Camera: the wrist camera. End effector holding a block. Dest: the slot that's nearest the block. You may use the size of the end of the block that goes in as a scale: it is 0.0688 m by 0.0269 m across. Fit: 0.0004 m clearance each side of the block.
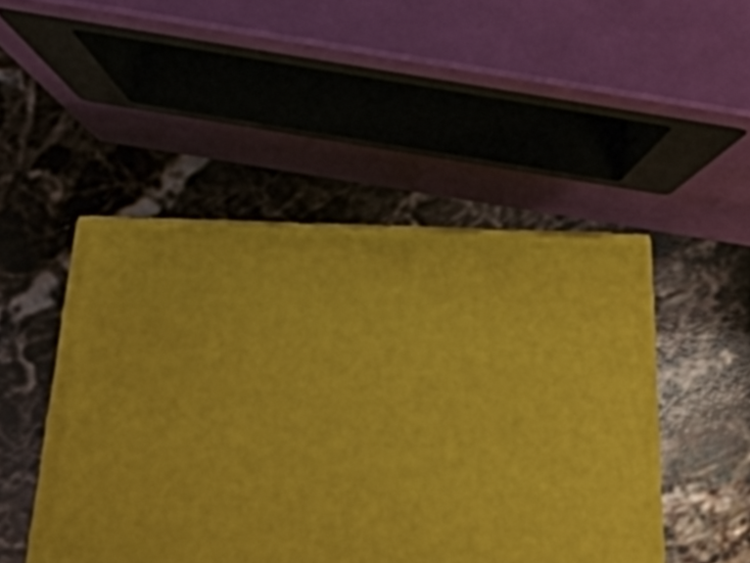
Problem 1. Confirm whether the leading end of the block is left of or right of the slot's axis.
right

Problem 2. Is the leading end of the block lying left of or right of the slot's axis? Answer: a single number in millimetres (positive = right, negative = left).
2.5

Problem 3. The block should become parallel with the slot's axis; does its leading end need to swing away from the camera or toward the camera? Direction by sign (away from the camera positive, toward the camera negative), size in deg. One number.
-1

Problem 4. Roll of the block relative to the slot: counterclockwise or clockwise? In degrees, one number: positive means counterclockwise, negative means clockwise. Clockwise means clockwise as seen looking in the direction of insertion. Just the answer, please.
0

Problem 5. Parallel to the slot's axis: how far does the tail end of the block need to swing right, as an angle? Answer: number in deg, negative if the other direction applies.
-7

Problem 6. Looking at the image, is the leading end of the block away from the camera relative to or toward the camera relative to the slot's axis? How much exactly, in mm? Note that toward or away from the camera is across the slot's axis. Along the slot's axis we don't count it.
away, 9.2 mm

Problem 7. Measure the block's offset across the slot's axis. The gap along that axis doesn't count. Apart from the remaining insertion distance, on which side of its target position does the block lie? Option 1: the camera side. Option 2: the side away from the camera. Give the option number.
2

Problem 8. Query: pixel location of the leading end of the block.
(370, 242)

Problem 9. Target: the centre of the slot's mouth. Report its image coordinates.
(374, 113)

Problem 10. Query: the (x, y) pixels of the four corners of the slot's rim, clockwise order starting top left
(69, 28), (673, 126), (619, 182), (130, 102)

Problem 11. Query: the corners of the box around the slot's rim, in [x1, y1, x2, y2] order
[69, 28, 673, 182]

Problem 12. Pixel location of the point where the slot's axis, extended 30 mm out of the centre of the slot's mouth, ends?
(329, 353)

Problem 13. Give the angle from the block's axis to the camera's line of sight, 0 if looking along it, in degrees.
80°

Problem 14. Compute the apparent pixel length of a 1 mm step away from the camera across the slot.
2.3

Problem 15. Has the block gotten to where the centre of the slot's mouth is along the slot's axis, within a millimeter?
no

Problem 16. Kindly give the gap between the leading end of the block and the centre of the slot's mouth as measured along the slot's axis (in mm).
14.8 mm

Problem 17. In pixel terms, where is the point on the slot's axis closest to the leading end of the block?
(353, 227)

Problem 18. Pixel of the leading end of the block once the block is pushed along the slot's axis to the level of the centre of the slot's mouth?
(389, 135)

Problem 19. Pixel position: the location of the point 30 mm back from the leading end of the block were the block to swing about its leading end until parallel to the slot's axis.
(327, 484)

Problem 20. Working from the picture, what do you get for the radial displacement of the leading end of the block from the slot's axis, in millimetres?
9.5 mm
